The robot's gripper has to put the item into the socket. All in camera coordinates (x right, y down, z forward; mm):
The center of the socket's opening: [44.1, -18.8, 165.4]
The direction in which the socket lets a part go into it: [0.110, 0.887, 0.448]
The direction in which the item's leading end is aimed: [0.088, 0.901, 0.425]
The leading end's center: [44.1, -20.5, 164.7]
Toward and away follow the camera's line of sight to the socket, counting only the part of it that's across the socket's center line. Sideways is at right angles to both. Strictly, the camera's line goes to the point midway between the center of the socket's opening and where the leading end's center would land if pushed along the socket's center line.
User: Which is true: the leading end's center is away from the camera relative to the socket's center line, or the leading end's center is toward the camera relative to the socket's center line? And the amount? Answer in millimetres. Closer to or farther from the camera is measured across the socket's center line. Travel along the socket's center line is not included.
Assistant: 0 mm

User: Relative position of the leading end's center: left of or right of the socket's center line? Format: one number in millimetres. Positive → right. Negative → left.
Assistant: 0

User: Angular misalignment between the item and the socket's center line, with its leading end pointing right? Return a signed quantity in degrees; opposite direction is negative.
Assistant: -1

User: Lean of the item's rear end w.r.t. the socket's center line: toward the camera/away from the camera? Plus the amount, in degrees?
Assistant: 2° away
